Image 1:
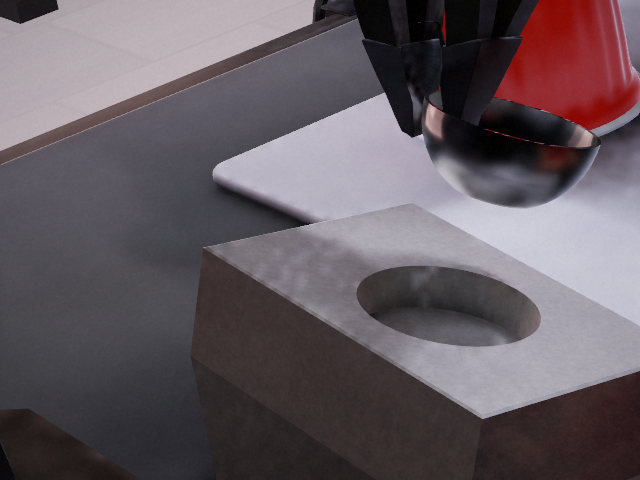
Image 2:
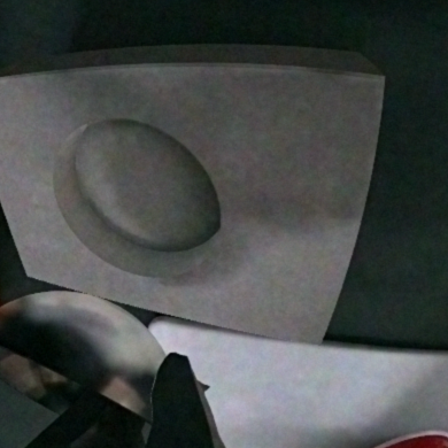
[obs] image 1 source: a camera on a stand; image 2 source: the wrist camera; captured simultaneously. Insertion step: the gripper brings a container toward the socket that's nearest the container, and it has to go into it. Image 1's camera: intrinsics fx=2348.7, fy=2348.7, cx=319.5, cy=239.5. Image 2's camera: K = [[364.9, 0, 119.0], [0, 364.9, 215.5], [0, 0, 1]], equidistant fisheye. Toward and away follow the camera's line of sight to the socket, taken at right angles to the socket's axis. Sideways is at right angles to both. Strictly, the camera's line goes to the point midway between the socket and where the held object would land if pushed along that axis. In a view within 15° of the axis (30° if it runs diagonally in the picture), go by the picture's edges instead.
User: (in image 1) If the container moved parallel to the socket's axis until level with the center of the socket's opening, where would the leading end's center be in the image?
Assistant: (475, 288)

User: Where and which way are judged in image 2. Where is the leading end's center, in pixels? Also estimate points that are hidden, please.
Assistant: (104, 322)

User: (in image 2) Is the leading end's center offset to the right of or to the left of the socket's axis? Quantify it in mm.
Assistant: 12.6 mm right

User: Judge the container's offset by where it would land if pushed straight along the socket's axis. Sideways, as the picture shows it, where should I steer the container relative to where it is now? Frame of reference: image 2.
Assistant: Further left

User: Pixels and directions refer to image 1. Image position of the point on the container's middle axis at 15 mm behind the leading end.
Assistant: (505, 143)

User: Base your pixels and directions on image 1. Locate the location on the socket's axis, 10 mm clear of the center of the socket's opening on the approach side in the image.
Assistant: (454, 272)

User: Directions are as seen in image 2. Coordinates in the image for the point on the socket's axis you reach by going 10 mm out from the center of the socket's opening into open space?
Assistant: (113, 226)

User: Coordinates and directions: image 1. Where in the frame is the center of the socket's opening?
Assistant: (448, 304)

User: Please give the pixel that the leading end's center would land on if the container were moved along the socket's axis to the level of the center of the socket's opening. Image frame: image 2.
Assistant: (149, 252)

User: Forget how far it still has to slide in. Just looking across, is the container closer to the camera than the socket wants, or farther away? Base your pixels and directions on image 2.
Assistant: farther away

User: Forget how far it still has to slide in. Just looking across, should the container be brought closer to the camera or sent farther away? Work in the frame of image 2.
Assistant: closer

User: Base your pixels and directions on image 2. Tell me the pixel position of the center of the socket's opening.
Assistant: (129, 206)

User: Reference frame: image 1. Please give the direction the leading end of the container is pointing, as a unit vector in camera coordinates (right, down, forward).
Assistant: [-0.24, 0.93, 0.26]

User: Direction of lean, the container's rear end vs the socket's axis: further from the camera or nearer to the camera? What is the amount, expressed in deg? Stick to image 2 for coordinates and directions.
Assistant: 8° further

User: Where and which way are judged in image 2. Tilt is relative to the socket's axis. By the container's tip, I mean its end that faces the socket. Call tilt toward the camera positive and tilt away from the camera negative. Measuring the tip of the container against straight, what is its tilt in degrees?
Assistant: +8°

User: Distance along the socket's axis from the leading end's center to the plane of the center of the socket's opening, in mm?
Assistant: 29.5 mm

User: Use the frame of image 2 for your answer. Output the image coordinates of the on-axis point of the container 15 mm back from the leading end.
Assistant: (77, 374)

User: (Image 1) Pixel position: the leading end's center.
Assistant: (491, 193)

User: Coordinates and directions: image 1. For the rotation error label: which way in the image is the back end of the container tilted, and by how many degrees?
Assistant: Right, 6°

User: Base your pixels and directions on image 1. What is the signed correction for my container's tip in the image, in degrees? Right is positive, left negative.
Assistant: 6°
